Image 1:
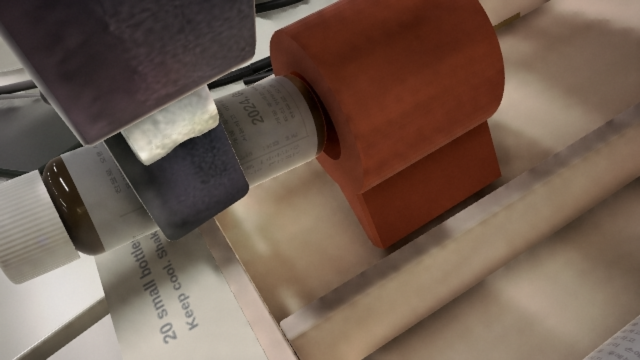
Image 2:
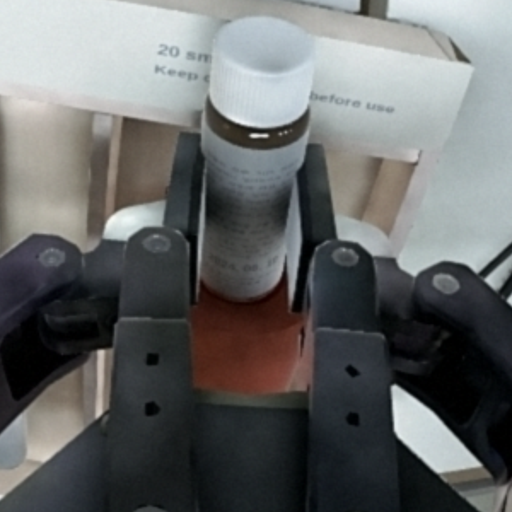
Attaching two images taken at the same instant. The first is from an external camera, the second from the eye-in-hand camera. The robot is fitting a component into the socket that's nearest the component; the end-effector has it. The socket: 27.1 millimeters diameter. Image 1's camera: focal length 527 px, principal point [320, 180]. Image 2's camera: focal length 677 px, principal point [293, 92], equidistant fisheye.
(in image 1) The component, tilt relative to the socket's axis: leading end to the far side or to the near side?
Far side

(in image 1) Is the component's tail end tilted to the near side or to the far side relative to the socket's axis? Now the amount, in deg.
11° to the near side

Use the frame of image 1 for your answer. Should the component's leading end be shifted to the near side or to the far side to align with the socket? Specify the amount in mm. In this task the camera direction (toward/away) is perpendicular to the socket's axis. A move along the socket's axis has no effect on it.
1.5 mm to the far side

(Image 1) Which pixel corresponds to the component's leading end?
[304, 114]

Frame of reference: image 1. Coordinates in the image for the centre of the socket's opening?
[313, 116]

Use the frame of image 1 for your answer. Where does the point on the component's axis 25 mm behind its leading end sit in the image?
[220, 148]

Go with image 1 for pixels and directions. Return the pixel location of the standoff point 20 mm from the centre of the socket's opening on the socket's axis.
[249, 150]

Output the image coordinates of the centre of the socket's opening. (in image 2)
[238, 270]

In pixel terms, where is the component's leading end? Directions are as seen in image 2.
[239, 270]

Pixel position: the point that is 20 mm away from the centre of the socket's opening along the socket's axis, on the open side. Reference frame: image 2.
[250, 218]

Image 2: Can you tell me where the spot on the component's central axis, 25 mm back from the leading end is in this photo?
[245, 213]

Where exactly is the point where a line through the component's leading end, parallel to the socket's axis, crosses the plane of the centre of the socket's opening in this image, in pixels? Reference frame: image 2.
[237, 276]

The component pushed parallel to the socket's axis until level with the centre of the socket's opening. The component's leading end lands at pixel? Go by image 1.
[312, 110]
